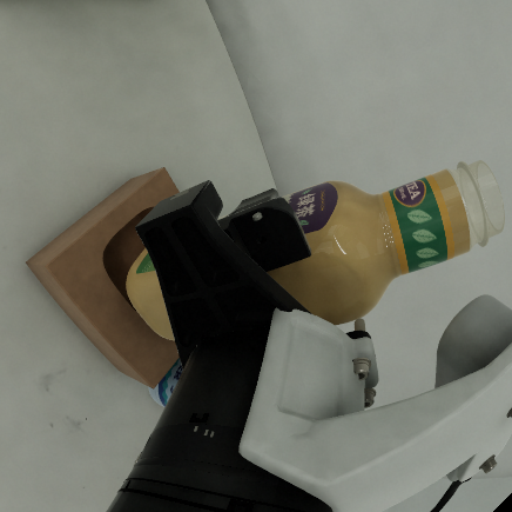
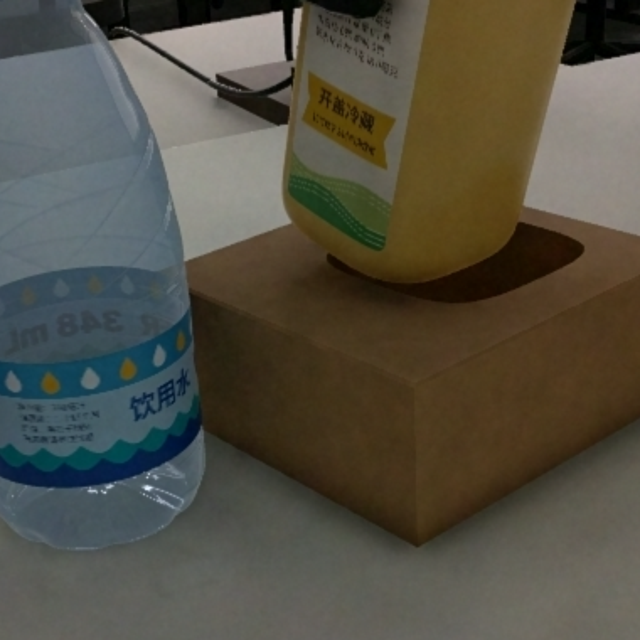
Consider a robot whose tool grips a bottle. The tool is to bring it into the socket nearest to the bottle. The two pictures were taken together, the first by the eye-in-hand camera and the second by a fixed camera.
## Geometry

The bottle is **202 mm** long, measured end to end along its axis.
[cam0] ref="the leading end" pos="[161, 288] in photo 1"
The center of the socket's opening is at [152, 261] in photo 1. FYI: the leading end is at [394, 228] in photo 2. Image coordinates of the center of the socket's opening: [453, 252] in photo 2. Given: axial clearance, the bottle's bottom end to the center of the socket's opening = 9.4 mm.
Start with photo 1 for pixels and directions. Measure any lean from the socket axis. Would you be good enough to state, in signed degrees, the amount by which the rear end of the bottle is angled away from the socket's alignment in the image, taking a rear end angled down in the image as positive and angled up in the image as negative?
-11°
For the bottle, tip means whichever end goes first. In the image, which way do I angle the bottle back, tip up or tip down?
Tip up
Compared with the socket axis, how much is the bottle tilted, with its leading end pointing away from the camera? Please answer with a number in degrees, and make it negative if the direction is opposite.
-9
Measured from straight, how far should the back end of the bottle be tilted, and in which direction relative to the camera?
9°, toward the camera
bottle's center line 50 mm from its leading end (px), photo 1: [224, 277]
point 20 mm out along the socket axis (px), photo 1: [171, 262]
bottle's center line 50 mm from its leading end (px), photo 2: [423, 75]
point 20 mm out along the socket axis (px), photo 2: [453, 190]
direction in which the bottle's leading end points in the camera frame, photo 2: [-0.09, 0.78, 0.62]
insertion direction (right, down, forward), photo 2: [0.08, 0.88, 0.46]
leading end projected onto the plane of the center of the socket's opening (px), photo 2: [395, 256]
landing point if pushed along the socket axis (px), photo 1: [153, 287]
